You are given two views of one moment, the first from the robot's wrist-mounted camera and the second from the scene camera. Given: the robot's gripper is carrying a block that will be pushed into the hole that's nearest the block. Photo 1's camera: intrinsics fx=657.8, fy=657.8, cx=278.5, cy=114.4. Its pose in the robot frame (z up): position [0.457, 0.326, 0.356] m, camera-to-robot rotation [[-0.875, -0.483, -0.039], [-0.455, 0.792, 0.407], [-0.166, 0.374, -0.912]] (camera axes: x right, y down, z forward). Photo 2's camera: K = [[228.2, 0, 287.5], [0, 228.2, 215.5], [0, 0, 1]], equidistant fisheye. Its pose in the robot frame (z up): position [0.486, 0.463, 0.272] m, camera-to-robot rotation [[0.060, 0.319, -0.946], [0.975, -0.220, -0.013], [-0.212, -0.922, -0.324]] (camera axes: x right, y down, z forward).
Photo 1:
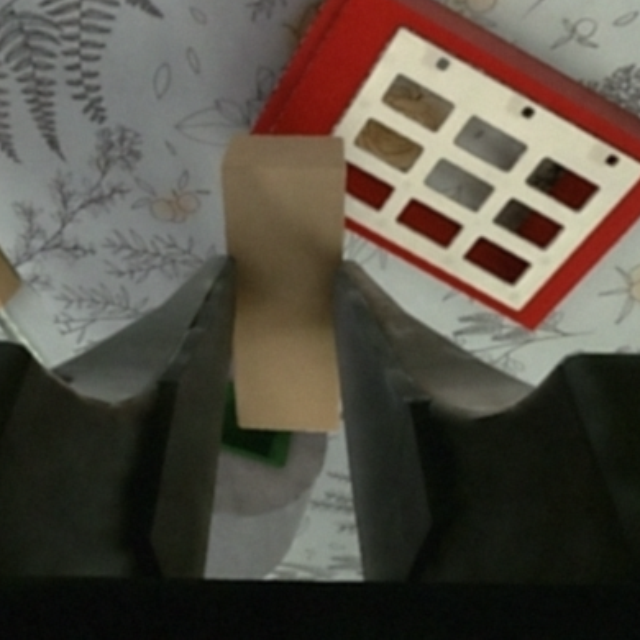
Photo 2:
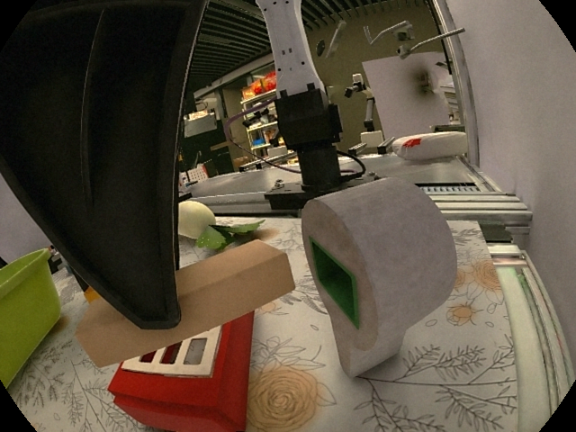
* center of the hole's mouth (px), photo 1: [229, 414]
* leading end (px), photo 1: [289, 407]
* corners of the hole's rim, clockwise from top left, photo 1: [187, 372], [286, 403], [275, 460], [166, 425]
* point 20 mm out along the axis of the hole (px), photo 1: [245, 361]
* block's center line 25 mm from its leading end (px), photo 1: [288, 332]
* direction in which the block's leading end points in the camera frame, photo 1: [0.02, 0.91, 0.42]
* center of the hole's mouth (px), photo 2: [331, 279]
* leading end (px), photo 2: [275, 261]
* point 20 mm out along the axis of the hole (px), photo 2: [278, 299]
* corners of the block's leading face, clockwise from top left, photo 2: [257, 238], [288, 252], [297, 289], [266, 268]
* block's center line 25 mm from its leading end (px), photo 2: [214, 287]
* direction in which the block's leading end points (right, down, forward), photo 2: [0.84, -0.31, 0.45]
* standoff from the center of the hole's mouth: 16 mm
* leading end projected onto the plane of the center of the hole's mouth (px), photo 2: [313, 248]
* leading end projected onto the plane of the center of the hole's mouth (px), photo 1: [275, 448]
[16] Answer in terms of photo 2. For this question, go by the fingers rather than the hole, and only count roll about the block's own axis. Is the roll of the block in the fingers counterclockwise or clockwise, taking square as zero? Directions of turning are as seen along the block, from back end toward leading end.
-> clockwise
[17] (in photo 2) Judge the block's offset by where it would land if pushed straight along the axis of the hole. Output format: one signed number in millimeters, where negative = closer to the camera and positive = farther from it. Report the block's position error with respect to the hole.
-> 9
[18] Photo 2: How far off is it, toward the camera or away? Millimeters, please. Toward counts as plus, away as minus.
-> -9 mm
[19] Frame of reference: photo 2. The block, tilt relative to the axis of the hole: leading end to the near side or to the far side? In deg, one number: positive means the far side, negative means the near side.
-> 13.8
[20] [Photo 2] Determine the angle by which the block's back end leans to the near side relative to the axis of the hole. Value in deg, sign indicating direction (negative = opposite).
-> 13.8
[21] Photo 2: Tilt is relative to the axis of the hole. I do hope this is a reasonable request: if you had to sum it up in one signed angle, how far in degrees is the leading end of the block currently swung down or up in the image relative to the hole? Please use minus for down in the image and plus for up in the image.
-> +6.2°
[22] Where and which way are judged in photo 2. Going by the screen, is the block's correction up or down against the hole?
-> The correction is down on the screen.
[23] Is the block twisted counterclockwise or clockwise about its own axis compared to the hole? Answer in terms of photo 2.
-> counterclockwise
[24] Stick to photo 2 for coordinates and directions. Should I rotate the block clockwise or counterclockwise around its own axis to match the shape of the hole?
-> clockwise
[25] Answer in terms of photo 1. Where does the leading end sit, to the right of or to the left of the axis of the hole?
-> right
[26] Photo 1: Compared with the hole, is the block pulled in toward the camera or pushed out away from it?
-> Pulled in
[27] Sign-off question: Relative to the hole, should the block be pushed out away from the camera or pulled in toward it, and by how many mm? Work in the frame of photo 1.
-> Out away from the camera, 5 mm
